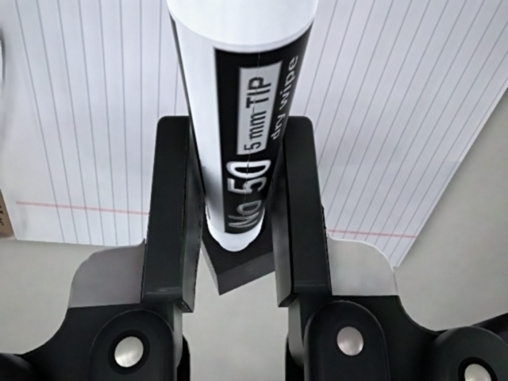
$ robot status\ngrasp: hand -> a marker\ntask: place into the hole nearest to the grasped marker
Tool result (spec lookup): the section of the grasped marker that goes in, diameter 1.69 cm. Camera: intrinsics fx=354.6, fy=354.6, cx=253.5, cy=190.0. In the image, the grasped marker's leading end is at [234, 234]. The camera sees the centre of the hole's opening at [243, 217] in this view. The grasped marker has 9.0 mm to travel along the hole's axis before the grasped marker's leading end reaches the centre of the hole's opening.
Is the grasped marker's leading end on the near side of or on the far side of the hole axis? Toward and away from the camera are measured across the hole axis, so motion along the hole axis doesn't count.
near side
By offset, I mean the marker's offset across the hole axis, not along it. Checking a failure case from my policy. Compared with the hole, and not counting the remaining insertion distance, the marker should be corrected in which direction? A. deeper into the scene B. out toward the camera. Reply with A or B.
A
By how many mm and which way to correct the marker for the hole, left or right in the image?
2.9 mm right
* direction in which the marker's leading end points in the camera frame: [-0.06, 0.44, 0.90]
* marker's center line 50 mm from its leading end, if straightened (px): [236, 158]
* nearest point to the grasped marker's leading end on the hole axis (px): [244, 207]
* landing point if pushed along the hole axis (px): [234, 242]
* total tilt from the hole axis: 1°
